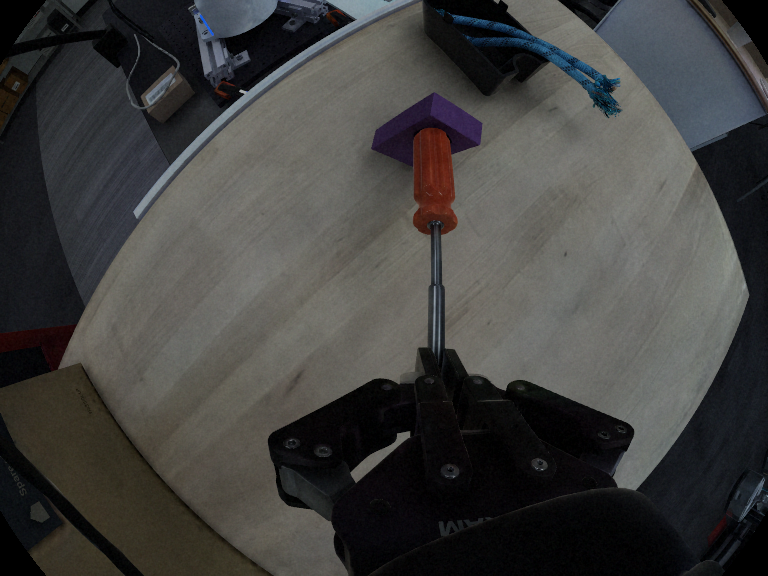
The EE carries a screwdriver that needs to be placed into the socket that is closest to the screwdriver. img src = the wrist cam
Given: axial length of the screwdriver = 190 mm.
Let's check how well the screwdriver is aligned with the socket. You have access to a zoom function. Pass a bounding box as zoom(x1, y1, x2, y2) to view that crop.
zoom(340, 60, 530, 250)
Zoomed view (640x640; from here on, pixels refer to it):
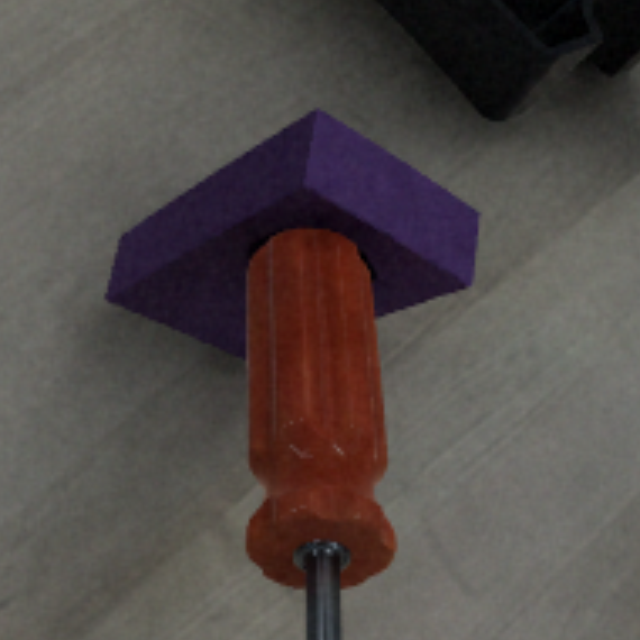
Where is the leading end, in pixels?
[308, 263]
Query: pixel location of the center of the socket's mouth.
[311, 264]
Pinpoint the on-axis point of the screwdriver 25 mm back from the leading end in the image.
[312, 335]
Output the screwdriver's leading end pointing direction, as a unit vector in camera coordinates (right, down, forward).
[0.05, -0.94, 0.34]
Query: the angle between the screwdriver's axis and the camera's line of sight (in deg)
42.2
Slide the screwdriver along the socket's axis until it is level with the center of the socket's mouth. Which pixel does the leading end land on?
[310, 248]
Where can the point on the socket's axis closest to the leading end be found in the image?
[309, 278]
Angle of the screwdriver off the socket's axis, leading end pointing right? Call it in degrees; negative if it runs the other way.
-8.9
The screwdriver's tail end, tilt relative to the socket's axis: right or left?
Right
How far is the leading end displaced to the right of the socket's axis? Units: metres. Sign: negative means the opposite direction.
-0.001
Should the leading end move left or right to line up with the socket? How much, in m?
0.001 m right
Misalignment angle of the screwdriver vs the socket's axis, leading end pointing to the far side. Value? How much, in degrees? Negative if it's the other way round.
19.3
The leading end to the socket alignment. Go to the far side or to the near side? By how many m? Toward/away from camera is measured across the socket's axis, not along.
0.008 m to the far side
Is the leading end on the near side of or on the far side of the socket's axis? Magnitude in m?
0.008 m to the near side
